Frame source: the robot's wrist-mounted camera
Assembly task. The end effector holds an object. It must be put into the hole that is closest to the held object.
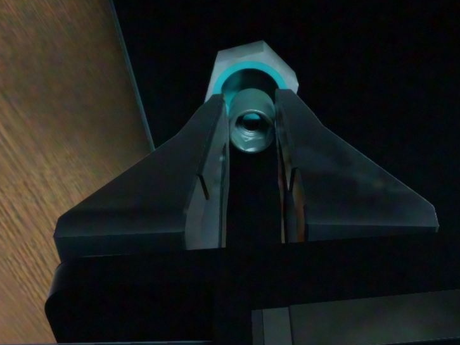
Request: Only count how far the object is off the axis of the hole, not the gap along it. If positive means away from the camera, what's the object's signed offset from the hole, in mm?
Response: +3.2 mm

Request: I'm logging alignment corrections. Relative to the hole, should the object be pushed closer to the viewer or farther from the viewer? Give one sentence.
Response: It should be pushed closer to the viewer.

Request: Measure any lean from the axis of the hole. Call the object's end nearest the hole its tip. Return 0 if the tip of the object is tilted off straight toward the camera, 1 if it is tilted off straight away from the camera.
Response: 0

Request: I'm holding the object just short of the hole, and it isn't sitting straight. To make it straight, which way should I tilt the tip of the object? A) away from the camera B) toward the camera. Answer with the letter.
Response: A

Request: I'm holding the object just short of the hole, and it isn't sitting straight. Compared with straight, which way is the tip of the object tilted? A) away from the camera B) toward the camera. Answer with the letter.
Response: B
